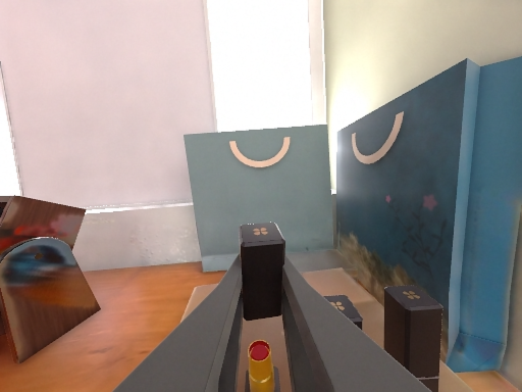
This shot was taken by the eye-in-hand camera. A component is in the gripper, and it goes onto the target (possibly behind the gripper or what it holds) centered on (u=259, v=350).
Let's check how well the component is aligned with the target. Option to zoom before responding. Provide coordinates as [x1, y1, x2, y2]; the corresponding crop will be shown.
[140, 192, 340, 392]
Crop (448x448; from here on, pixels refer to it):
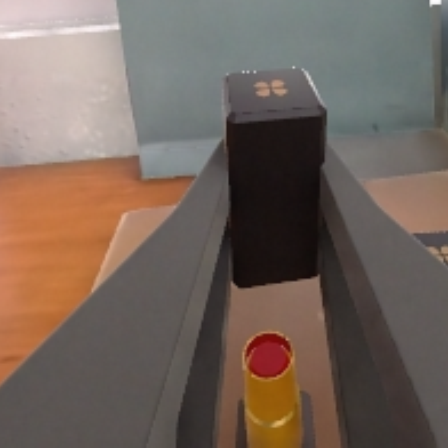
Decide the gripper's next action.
Tilt the component's top 3.1 degrees to the left and 10.6 degrees further from the camera, pivoting on its leading end. Shift the component 3.2 mm to the left and 1.6 mm nearer to the camera. Then guide it straight on.
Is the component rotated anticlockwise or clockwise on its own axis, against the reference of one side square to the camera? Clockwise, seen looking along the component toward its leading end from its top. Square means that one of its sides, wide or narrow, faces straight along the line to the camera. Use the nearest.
anticlockwise
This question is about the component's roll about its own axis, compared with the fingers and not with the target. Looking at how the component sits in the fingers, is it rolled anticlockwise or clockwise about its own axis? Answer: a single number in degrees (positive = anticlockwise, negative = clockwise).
7.7
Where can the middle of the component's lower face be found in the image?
(271, 245)
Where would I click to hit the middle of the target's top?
(268, 354)
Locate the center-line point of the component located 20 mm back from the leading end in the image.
(271, 178)
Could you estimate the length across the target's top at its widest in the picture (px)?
53
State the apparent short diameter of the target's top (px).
47
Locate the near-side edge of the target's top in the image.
(270, 380)
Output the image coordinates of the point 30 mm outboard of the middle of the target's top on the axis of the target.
(258, 246)
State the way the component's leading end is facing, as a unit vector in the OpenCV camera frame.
[0.01, 0.95, 0.30]
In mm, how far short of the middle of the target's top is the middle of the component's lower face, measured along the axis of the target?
28.6 mm
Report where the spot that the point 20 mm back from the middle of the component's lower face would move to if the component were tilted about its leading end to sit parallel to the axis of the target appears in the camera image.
(265, 170)
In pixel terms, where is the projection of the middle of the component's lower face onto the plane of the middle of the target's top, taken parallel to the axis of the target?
(280, 346)
